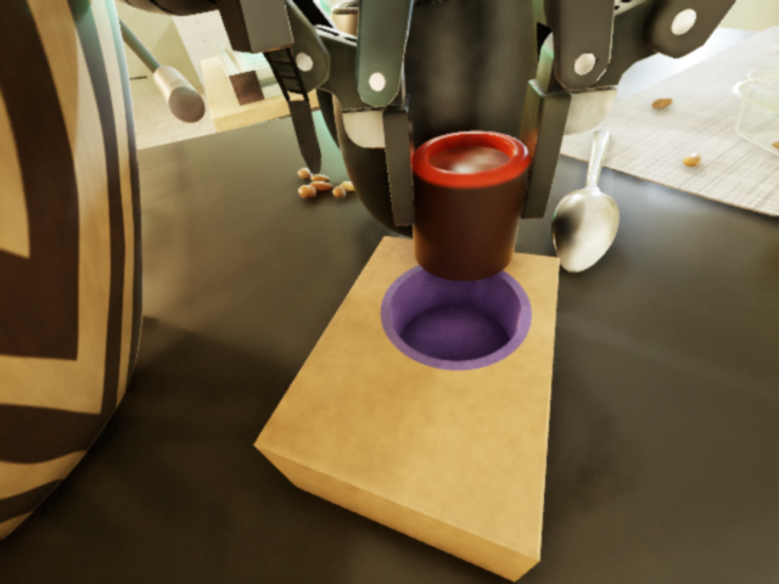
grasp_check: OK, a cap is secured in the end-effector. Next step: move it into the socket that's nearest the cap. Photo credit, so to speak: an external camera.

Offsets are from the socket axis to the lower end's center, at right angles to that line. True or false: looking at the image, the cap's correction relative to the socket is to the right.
False
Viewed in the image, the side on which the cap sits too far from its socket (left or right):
Right
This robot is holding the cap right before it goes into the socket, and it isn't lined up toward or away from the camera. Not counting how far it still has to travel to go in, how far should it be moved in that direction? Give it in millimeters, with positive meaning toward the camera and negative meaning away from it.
+30 mm
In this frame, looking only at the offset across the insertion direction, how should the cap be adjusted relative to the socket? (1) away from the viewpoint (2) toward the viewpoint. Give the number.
2
